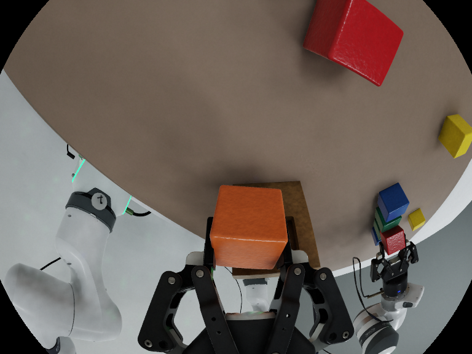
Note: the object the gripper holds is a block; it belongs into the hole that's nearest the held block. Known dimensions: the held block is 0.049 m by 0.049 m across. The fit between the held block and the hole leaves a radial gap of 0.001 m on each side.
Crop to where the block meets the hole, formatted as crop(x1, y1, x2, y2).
crop(150, 164, 340, 354)
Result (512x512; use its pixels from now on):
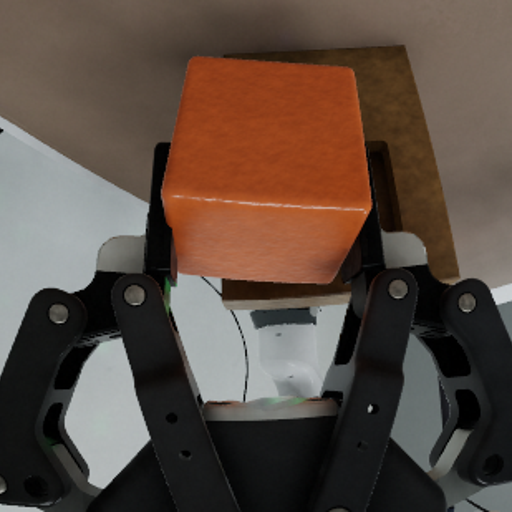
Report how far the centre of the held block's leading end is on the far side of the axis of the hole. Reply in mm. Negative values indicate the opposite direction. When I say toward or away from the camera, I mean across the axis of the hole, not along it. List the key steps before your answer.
Leading end at [257, 215], hole at [335, 199]
Gap along the axis ≈ 27.1 mm
Pushed straight in, it lands at [259, 239]
Its miss has a component of 50.2 px to the near side
Scale that way ≈ 2.37 px/mm
Offset = 50.2 / 2.37 = 21.2 mm
Answer: -21.2
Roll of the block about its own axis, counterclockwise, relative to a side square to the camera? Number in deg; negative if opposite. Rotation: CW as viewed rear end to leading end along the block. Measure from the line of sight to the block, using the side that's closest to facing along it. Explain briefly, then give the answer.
Across its leading end, its midline runs from [185, 209] to [329, 219]
Square to the camera, that would run from [186, 204] to [329, 224]
So it's rolled about 4° counterclockwise
Answer: 4
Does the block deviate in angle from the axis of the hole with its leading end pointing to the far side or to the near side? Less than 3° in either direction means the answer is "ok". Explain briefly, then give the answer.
If it were straight, the block would be seen about 20° from end-on
It's seen about 29° from end-on
Its rear end leans 29 - 20 = 9° to the far side, so its leading end points to the near side
Answer: Near side
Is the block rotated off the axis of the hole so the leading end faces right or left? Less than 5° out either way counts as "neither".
neither
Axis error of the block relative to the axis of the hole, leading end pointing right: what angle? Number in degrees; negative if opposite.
-3
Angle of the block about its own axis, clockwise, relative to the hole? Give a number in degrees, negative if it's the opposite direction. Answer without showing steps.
5
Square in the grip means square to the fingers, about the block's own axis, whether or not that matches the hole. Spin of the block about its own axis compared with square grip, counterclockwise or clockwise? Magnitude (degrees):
Clockwise, 5°
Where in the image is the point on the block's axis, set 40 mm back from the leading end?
[268, 143]
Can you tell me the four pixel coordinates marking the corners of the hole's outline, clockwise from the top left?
[269, 147], [386, 139], [406, 252], [274, 264]
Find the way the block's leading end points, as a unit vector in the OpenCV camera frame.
[-0.03, 0.77, 0.63]
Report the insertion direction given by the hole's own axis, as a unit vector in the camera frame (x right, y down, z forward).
[0.07, 0.66, 0.74]
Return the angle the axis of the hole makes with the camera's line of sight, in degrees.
23°
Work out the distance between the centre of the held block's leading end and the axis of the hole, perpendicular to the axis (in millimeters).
34.3 mm
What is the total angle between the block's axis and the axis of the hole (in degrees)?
11°
